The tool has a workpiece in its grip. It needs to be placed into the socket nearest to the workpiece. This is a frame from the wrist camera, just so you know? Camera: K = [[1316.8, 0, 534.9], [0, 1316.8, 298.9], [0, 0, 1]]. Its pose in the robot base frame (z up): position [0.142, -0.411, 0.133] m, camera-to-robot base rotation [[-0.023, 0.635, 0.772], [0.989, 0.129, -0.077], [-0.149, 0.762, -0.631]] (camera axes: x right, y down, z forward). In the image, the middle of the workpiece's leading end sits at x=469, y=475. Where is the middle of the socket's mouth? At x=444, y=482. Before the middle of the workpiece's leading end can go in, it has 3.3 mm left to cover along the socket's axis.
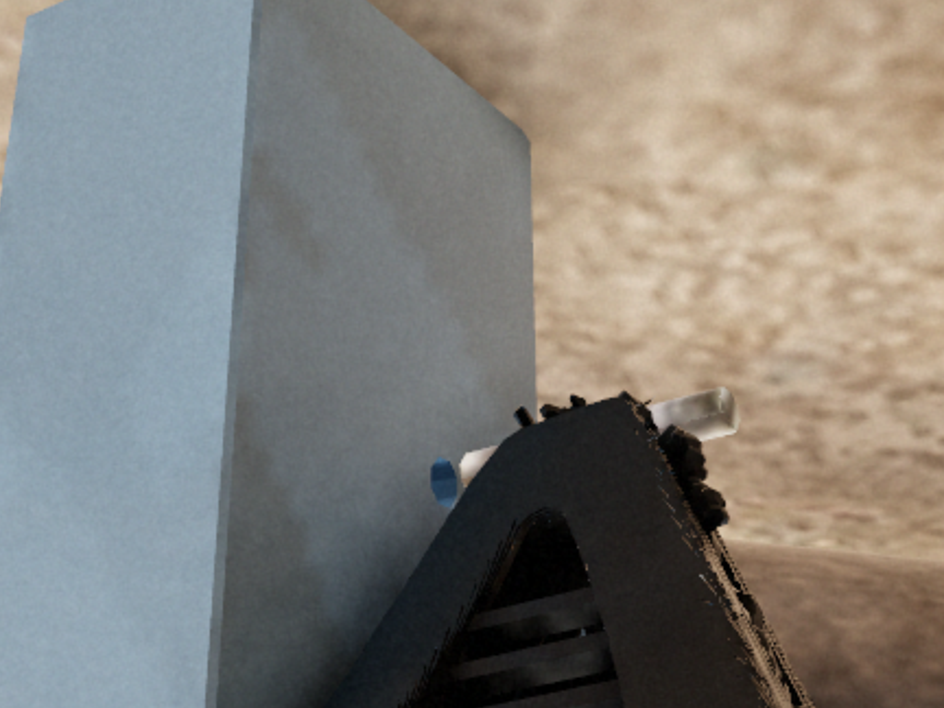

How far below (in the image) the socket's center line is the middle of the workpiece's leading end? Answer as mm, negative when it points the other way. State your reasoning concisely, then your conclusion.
Leading end at x=469, y=475, socket at x=444, y=482
Gap along the axis ≈ 3.3 mm
Pushed straight in, it lands at x=443, y=479
Its miss has a component of 2.6 px up in the image
Scale that way ≈ 9.44 px/mm
Offset = 2.6 / 9.44 = 0.3 mm
=> -0.3
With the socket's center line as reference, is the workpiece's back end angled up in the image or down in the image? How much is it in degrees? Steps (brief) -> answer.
Leading end at x=469, y=475
20 mm back along its center line: x=640, y=431
If it were straight, that would be at x=640, y=445
The difference has a component of 13.9 px up in the image
At about 10.16 px/mm, that's 13.9 / 10.16 = 1.4 mm
Its back end leans asin(1.4 / 20) = 4° that way, so its leading end points down in the image
=> 4° up
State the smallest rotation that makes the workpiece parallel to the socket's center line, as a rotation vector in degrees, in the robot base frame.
[4, 2, -1]
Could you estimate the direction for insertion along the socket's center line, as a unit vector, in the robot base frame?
[0.50, -0.87, 0.00]
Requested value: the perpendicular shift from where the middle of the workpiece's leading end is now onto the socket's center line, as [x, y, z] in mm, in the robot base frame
[0.2, 0.1, 0.2]
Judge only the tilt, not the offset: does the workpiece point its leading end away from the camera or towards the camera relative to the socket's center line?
Towards
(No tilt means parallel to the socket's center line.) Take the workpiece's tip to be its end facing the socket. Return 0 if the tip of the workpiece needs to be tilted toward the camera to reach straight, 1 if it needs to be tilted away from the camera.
1
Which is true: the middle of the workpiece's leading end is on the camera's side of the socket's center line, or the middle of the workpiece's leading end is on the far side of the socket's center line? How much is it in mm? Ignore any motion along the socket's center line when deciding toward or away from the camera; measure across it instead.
0.1 mm to the camera's side
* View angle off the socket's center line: 58°
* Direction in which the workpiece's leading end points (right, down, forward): [-0.87, 0.27, 0.41]
